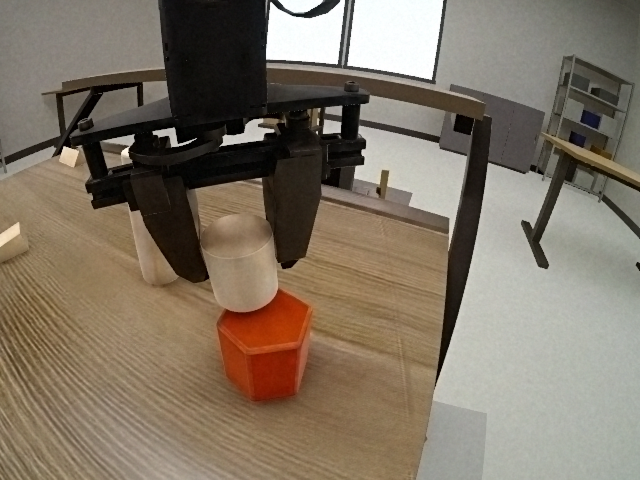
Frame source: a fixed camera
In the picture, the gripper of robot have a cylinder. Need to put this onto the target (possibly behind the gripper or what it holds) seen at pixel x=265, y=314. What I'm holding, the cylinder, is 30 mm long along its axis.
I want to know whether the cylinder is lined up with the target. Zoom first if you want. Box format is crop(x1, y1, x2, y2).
crop(140, 170, 340, 370)
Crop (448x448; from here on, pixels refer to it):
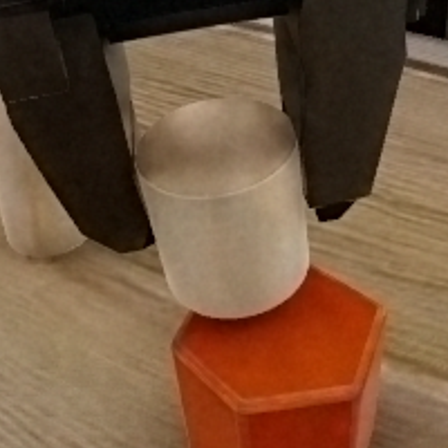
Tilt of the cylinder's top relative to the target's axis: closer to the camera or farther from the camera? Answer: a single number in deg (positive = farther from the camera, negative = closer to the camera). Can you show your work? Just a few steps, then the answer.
If it were straight, the cylinder would be seen about 50° from end-on
It's seen about 45° from end-on
Its top leans 50 - 45 = 5° closer to the camera, so its lower end points farther from the camera
Answer: -5
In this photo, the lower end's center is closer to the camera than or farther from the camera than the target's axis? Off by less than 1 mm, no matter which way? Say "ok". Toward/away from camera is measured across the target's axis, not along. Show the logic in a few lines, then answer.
Lower end at x=237, y=264, target at x=281, y=324
Gap along the axis ≈ 4.6 mm
Pushed straight on, it lands at x=238, y=281
Its miss has a component of 44.5 px farther from the camera
Scale that way ≈ 3.5 px/mm
Offset = 44.5 / 3.5 = 12.7 mm
Answer: farther
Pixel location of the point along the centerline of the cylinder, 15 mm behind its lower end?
x=225, y=207
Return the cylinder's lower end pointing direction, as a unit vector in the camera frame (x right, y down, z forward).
[-0.01, 0.79, 0.61]
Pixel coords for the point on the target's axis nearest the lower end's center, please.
x=281, y=307
